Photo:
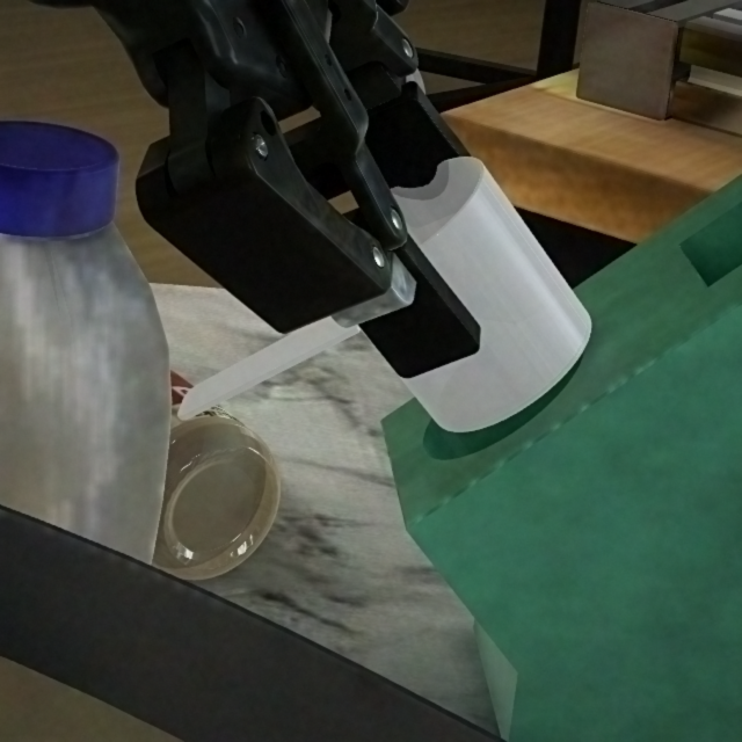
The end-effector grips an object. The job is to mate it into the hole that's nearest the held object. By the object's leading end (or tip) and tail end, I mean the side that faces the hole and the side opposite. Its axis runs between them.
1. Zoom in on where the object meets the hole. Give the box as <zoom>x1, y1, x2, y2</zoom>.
<zoom>332, 130, 742, 540</zoom>
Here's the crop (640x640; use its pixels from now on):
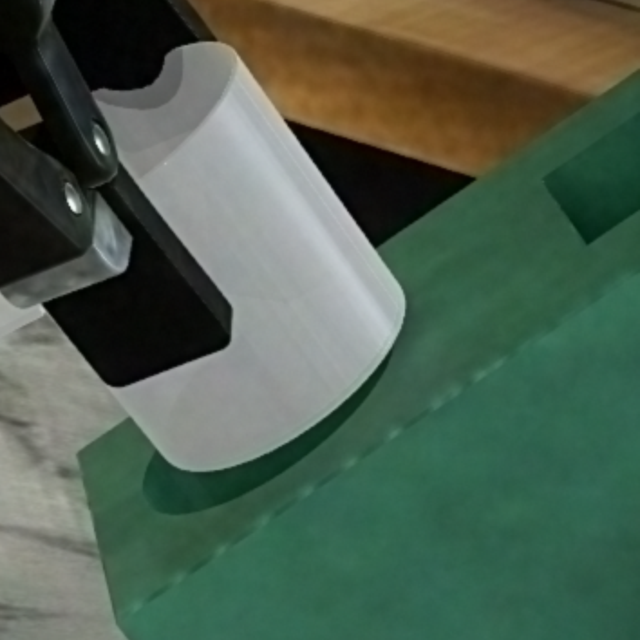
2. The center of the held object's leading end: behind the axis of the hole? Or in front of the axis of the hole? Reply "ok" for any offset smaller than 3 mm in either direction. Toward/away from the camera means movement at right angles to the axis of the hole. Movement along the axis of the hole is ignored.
ok
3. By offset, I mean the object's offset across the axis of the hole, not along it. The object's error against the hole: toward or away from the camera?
Away
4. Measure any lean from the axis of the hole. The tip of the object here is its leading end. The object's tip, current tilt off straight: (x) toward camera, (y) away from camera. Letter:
y
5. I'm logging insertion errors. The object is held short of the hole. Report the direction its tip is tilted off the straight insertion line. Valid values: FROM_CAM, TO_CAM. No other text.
FROM_CAM
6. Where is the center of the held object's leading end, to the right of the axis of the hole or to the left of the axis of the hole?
Right
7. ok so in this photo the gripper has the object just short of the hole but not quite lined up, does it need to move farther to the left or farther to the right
farther to the left
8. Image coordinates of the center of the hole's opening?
[267, 412]
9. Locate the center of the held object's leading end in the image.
[285, 376]
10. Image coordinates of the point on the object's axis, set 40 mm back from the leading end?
[142, 183]
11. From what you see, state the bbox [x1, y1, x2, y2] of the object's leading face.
[164, 280, 408, 475]
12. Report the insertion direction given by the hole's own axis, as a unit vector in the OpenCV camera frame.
[0.57, 0.74, 0.35]
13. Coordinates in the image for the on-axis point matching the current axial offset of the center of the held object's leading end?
[259, 402]
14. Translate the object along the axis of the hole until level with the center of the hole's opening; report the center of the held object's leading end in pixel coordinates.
[292, 386]
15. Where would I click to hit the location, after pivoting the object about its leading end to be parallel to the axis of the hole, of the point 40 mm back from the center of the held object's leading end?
[140, 181]
